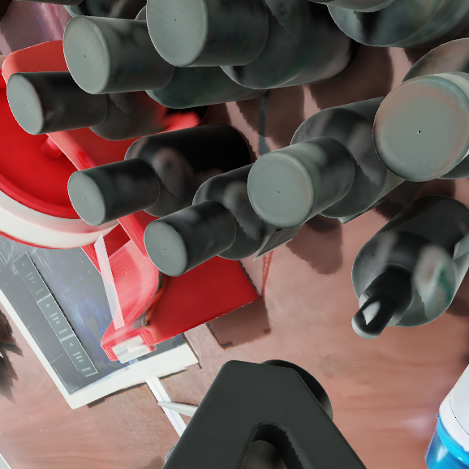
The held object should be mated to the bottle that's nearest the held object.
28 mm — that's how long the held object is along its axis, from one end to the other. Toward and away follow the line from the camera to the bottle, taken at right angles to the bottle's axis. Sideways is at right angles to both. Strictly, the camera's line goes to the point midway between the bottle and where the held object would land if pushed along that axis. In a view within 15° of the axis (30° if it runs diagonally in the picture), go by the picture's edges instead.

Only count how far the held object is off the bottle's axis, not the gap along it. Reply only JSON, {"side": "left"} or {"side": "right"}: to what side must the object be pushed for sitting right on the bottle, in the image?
{"side": "right"}
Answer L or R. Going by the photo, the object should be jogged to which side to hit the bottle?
R
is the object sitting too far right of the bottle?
no
